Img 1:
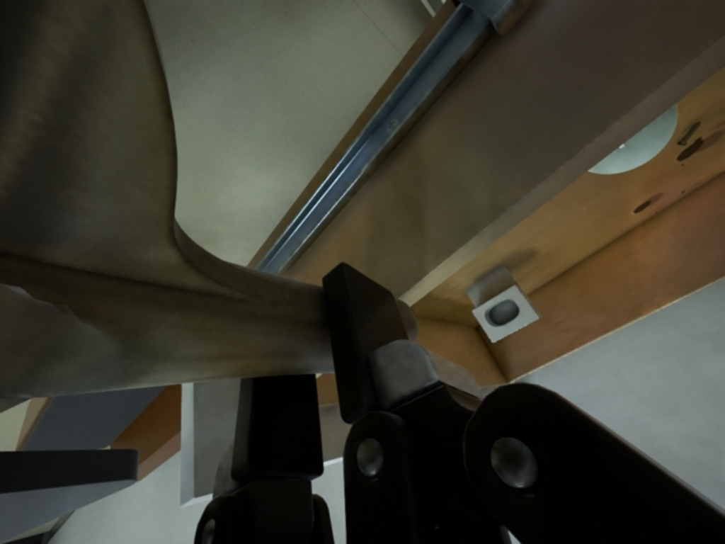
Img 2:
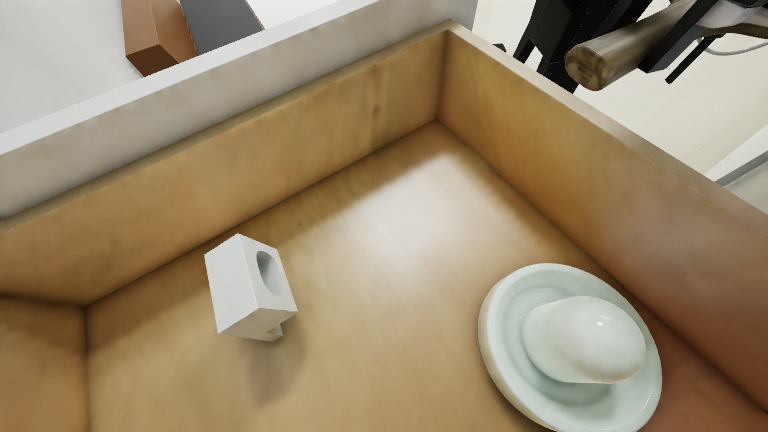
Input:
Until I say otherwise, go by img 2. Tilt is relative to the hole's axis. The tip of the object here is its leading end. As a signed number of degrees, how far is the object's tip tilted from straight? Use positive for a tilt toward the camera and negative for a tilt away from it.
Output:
+3°

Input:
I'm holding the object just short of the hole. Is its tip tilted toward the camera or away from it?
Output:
Toward the camera.

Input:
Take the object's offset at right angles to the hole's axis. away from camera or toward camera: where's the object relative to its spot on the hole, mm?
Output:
away from camera, 2.4 mm

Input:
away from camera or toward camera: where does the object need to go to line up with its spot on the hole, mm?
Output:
toward camera, 2.4 mm

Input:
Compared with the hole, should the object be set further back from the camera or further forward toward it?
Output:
Further forward

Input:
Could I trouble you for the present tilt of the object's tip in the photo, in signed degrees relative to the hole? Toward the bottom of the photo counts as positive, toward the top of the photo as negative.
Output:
-7°

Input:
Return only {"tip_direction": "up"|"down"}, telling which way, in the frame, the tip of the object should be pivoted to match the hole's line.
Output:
{"tip_direction": "down"}

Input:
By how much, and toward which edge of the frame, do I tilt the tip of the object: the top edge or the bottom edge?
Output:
7° toward the bottom edge

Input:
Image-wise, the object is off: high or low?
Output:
High

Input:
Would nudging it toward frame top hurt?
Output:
Yes
